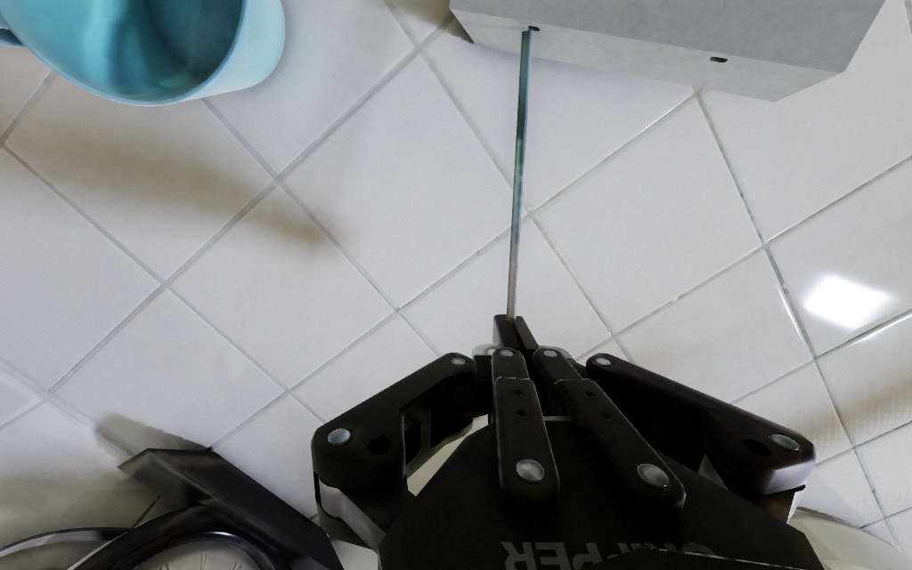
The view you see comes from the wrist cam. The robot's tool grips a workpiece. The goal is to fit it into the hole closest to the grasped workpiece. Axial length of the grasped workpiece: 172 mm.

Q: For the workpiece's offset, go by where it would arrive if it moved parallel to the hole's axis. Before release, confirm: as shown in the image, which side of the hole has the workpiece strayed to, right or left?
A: Left
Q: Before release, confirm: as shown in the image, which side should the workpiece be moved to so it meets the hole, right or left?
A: Right
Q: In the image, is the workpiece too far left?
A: Yes
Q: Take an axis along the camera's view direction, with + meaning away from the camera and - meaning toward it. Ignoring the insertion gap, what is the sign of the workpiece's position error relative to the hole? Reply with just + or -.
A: +
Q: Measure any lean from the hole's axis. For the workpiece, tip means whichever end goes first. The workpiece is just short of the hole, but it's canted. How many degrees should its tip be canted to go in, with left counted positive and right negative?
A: -13°
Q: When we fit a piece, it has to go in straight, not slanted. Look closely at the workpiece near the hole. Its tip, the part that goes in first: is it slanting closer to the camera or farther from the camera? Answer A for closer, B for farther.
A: B
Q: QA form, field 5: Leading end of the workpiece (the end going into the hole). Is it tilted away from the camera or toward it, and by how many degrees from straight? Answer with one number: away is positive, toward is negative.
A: 13°
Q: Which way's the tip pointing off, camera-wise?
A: Away from the camera.
